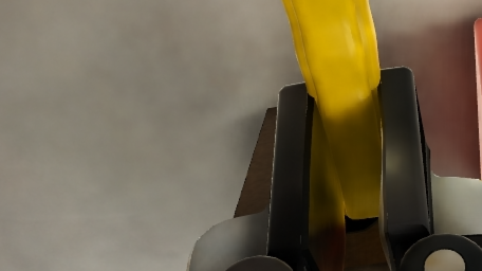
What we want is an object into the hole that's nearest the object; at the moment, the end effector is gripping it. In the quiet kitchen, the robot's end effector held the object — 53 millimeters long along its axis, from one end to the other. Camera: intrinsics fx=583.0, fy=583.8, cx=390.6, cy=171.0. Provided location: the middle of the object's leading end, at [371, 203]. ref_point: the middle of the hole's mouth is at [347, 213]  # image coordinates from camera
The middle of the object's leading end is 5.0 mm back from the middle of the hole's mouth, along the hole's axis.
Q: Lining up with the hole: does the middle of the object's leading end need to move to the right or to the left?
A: Left
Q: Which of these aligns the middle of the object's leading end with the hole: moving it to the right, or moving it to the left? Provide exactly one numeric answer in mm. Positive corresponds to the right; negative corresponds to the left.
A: -5.5
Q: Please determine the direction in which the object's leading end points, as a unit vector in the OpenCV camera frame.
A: [0.14, 0.76, 0.63]
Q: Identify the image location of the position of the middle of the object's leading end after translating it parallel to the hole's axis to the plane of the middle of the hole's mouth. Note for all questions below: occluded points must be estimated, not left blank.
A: [375, 221]
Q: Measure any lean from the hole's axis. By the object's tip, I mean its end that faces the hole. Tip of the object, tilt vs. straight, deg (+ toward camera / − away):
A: -5°
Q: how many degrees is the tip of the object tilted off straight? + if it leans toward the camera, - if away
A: -5°
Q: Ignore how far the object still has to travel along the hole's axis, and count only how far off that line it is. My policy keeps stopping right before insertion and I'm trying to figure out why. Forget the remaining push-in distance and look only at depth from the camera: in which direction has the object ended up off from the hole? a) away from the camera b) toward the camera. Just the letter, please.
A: b
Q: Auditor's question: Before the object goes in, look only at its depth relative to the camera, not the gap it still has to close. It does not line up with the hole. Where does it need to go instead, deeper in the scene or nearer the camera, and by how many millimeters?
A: Deeper in the scene, 5.2 mm
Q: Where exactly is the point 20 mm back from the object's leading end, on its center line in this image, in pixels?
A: [353, 124]
